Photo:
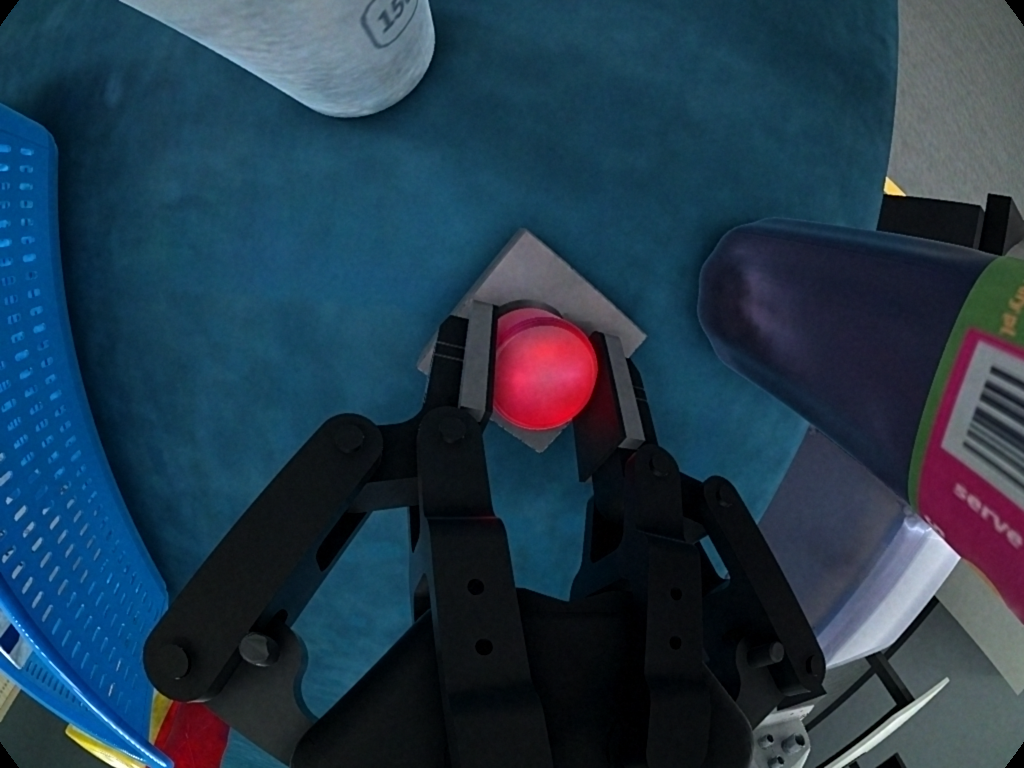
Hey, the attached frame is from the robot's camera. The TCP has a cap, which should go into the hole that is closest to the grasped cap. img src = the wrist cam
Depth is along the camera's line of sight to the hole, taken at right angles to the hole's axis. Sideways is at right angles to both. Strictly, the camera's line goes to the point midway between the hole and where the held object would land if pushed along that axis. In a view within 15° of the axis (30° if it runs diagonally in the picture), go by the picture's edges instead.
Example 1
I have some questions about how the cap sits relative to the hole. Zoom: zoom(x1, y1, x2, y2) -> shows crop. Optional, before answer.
zoom(440, 270, 610, 440)
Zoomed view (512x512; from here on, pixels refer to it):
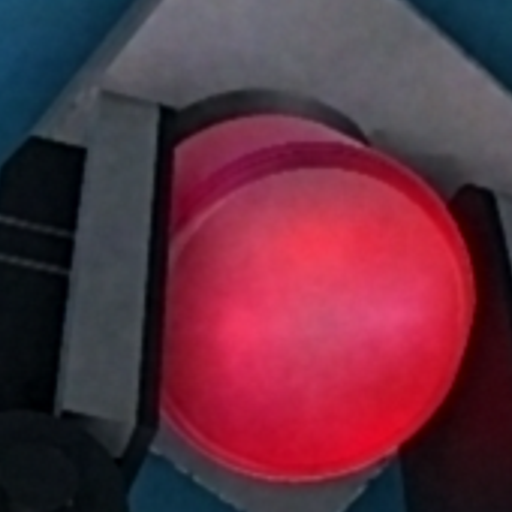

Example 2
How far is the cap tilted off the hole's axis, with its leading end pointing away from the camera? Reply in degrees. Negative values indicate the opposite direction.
3

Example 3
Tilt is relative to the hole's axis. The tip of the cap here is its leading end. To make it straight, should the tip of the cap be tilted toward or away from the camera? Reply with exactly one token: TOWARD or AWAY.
TOWARD

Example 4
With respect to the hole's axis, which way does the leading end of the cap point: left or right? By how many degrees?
left, 6°
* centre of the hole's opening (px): [255, 239]
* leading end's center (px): [266, 267]
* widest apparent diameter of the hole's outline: 305 px
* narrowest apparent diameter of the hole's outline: 288 px
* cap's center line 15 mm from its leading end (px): [302, 308]
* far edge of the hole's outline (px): [306, 369]

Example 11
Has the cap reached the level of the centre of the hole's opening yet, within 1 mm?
no
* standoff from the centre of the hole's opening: 10 mm
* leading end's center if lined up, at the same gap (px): [267, 268]
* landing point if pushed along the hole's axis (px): [254, 238]
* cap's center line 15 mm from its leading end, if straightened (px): [287, 322]
